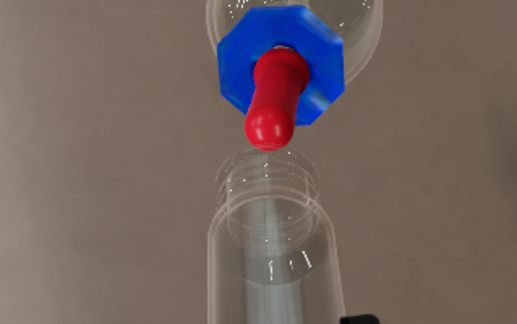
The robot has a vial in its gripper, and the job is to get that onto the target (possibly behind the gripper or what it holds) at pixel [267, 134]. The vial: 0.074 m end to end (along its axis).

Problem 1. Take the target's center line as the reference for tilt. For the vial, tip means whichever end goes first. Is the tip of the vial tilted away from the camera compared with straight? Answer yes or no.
no
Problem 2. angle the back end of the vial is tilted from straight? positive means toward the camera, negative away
-12°
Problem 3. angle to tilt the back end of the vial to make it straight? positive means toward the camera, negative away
+12°
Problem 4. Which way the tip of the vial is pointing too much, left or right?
It points too much to the left.
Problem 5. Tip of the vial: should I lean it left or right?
Right.
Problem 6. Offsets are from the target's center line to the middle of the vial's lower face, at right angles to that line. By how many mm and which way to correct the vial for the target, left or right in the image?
2.4 mm left
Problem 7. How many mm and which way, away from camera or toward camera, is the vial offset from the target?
2.4 mm toward the camera.
